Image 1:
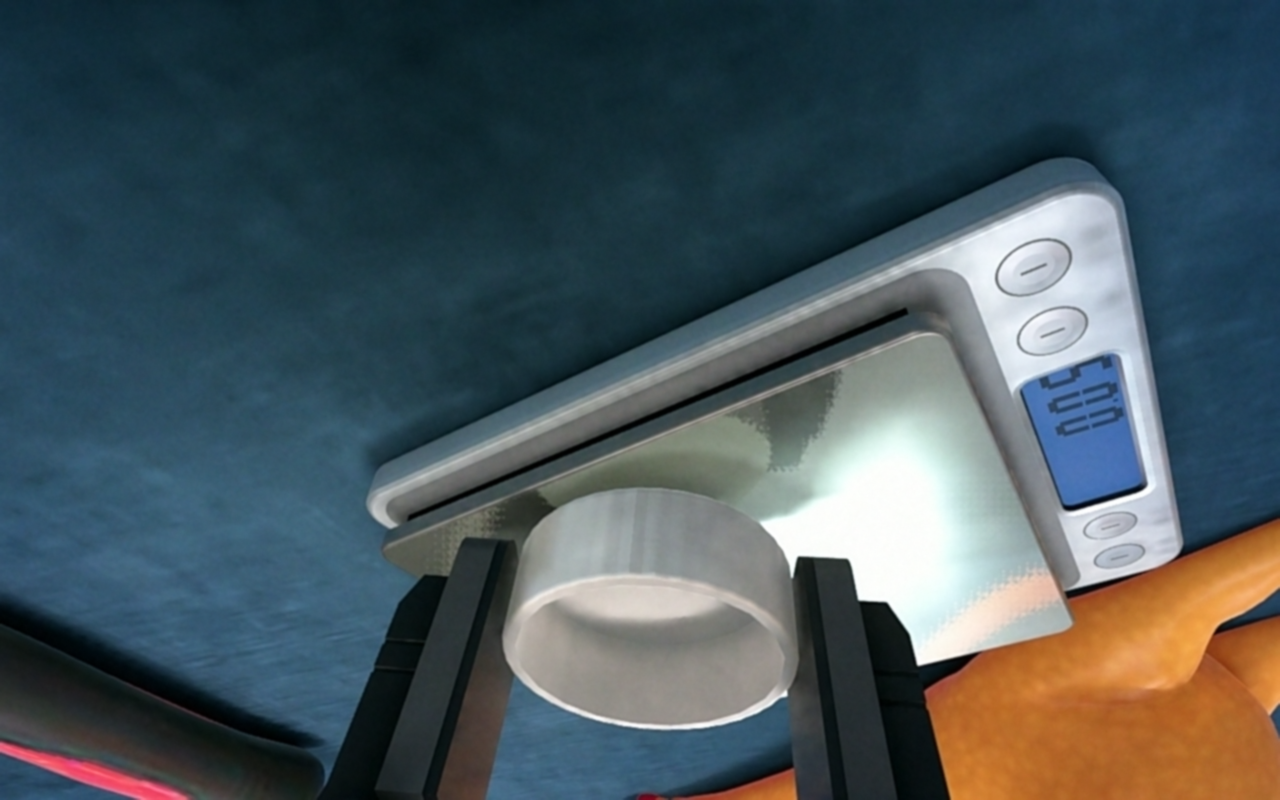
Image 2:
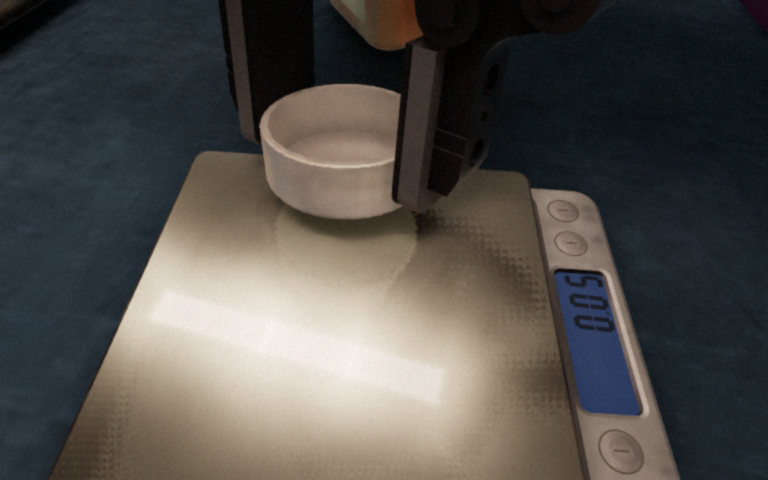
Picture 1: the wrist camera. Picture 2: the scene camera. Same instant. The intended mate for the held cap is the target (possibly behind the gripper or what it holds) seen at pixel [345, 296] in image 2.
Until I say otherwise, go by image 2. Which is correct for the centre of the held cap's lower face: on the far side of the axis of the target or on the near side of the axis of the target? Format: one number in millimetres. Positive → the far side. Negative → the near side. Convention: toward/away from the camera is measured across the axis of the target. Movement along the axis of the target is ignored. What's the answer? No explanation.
32.1

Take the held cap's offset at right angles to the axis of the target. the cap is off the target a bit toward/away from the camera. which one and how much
away, 32.1 mm

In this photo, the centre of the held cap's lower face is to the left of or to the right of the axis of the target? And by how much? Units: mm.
right, 0.9 mm

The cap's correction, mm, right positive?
-0.9 mm

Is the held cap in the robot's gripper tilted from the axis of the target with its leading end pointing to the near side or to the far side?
near side

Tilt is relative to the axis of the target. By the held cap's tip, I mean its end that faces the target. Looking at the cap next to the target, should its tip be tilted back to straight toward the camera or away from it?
Its tip should be tilted back away from the camera.
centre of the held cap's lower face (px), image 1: (655, 569)
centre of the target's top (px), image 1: (755, 594)
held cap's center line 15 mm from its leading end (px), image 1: (648, 659)
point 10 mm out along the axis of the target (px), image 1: (761, 645)
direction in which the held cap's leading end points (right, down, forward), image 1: [0.07, -0.67, 0.74]
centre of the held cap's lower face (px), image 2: (346, 174)
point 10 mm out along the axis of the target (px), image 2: (344, 269)
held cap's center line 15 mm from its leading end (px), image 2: (345, 122)
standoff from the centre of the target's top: 9.4 mm
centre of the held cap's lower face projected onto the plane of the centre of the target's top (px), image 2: (346, 200)
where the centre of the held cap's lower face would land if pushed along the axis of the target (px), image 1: (653, 517)

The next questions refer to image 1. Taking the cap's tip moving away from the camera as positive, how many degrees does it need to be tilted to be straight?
-5.9°

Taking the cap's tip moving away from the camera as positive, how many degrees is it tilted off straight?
5.9°
